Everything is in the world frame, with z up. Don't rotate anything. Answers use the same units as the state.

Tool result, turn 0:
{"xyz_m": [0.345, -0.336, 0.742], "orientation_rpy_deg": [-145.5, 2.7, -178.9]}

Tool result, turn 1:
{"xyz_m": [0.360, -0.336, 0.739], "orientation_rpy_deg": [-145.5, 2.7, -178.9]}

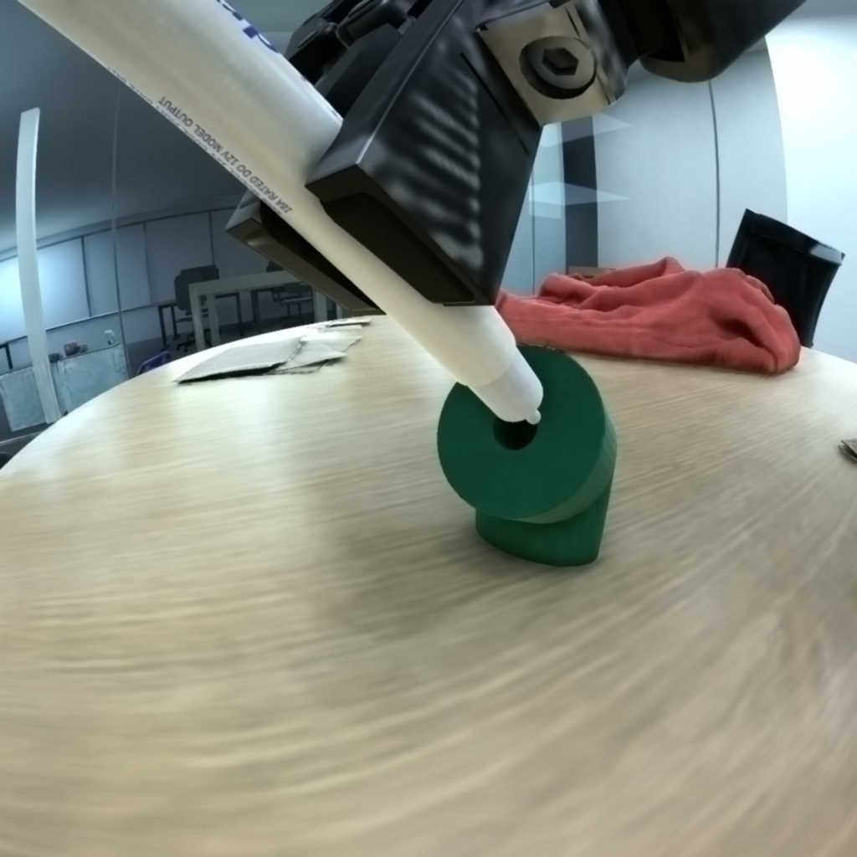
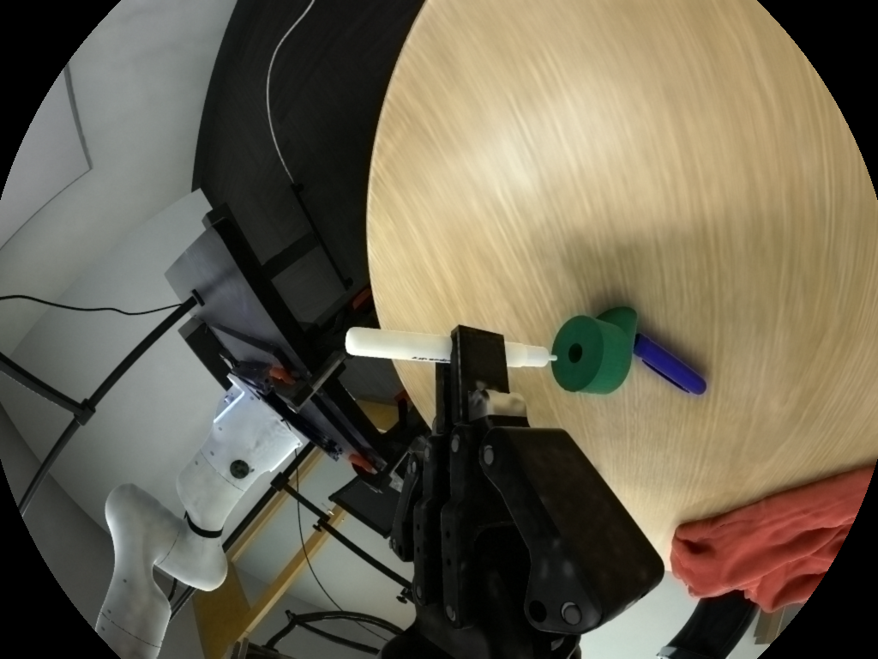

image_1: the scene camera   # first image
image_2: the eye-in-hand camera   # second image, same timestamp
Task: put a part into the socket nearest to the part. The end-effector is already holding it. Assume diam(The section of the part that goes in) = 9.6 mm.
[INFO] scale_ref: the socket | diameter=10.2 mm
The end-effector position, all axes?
[0.360, -0.336, 0.739]
